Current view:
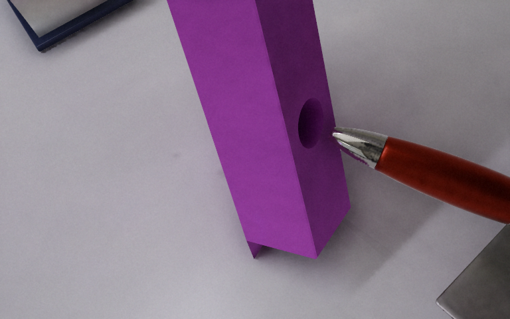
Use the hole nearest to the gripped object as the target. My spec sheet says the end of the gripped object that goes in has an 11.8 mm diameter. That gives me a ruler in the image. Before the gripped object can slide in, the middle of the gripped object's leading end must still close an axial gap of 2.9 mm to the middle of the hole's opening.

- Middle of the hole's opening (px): [311, 123]
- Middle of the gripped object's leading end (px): [329, 132]
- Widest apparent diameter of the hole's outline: 51 px
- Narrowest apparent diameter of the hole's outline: 25 px
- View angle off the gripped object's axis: 88 degrees
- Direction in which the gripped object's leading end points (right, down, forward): [-0.92, -0.37, 0.15]
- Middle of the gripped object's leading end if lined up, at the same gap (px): [320, 124]
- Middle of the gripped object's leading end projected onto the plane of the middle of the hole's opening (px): [320, 131]

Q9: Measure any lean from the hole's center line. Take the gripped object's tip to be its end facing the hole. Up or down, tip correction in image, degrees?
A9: Down 15°

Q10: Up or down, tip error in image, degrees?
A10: Up 15°

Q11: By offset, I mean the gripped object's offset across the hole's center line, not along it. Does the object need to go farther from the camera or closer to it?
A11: Closer to the camera, by 6.2 mm.

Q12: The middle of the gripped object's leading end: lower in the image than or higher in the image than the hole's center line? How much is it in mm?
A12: 2.0 mm lower

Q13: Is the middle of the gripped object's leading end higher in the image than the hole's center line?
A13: No

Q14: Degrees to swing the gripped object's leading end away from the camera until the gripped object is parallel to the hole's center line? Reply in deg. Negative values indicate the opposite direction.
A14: 24
